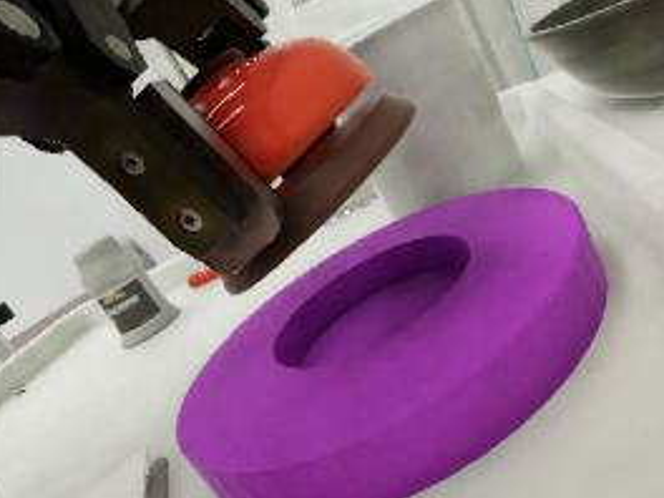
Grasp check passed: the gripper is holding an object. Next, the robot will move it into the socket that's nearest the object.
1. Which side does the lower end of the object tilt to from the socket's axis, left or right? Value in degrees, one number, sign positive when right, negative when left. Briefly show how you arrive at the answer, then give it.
Lower end at (324, 200)
30 mm back along its center line: (242, 120)
If it were straight, that would be at (267, 101)
The difference has a component of 31.0 px left
At about 3.82 px/mm, that's 31.0 / 3.82 = 8.1 mm
Its upper end leans asin(8.1 / 30) = 16° that way, so its lower end points right
=> 16
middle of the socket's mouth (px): (369, 294)
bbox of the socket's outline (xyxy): [272, 235, 469, 367]
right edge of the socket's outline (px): (462, 239)
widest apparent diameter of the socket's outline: 224 px
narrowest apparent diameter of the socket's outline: 79 px
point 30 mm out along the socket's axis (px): (324, 218)
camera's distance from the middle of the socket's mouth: 17.8 cm
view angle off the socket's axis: 69°

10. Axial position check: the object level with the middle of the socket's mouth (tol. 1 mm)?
no
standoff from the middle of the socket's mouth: 38.2 mm
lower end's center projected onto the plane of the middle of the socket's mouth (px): (388, 310)
